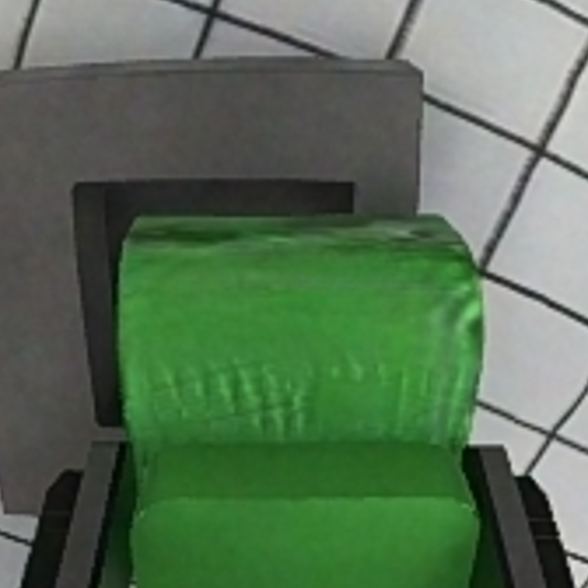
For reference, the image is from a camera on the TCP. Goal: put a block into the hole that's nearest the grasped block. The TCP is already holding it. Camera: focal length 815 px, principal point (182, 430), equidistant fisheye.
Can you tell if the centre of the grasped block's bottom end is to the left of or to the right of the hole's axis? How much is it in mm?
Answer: 18.4 mm right
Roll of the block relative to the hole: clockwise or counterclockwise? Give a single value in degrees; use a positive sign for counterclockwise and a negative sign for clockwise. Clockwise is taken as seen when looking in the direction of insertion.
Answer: +0.3
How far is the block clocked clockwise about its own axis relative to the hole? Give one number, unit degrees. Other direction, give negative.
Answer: -0.3
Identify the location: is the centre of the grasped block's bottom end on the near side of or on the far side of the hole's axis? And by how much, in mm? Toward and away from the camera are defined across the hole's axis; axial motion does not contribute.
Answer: 4.1 mm to the near side
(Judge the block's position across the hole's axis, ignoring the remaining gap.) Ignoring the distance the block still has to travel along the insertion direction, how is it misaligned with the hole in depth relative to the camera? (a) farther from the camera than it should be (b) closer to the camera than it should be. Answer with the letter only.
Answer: b
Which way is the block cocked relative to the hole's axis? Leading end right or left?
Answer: Left
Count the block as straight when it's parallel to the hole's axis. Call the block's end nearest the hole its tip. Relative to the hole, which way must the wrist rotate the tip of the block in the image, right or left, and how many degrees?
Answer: Right, 3.8 degrees
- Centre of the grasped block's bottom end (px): (289, 353)
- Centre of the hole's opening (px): (216, 313)
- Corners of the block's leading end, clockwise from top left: (132, 214), (444, 213), (421, 476), (152, 477)
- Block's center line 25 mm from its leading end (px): (293, 406)
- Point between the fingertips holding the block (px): (298, 486)
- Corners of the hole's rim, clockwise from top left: (68, 182), (361, 181), (349, 437), (94, 427)
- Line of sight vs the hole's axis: 23.2 degrees
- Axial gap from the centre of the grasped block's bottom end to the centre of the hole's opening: 23.3 mm
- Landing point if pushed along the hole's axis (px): (293, 313)
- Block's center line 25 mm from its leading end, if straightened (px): (284, 408)
